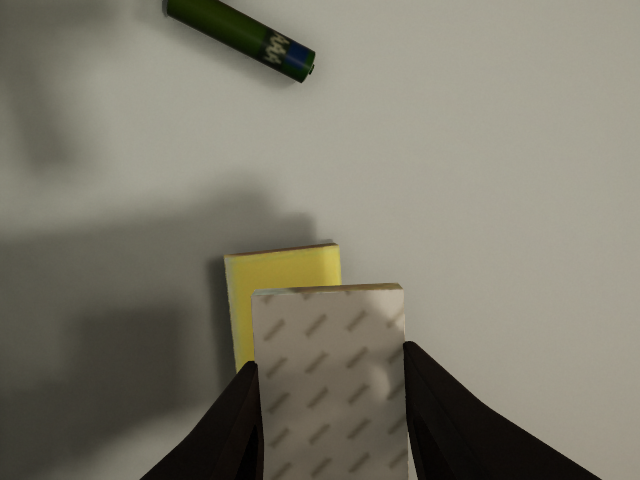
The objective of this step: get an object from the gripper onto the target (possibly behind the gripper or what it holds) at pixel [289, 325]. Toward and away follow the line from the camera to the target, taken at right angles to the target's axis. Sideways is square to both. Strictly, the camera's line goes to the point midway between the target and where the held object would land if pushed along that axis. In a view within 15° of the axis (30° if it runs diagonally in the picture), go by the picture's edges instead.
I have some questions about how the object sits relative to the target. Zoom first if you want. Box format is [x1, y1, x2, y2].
[120, 130, 470, 480]
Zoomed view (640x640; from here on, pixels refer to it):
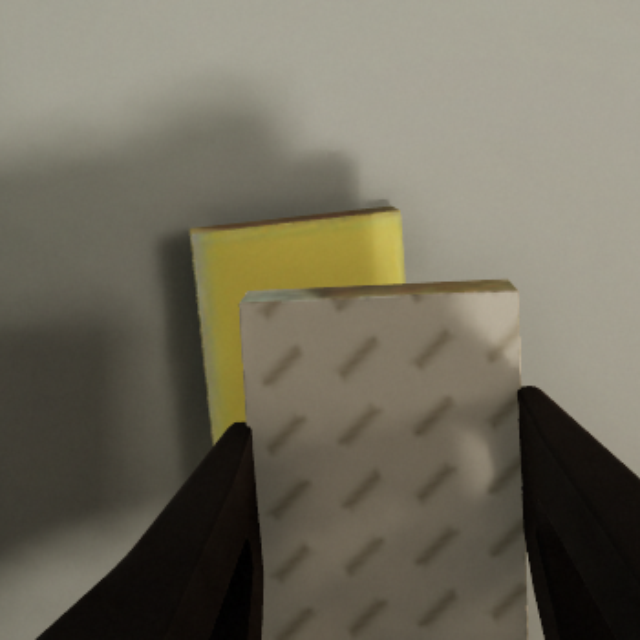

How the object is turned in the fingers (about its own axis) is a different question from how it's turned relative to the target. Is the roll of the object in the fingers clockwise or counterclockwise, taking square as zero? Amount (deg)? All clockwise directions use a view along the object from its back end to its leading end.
1° clockwise

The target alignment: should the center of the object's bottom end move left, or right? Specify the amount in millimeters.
2.4 mm left

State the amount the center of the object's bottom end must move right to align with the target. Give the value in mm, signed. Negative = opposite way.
-2.4

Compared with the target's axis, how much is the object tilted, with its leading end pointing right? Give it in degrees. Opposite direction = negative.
11

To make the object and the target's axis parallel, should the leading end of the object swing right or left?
left

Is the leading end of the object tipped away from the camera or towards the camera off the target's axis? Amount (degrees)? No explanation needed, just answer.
9° away

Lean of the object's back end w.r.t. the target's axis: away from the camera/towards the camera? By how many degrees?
9° towards

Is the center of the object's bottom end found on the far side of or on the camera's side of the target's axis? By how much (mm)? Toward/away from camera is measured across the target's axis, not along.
4.0 mm to the far side

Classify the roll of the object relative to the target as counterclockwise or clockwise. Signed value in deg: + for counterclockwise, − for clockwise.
-2
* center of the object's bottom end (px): (385, 458)
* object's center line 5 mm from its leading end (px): (386, 474)
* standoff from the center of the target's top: 37.5 mm
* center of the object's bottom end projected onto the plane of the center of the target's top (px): (331, 368)
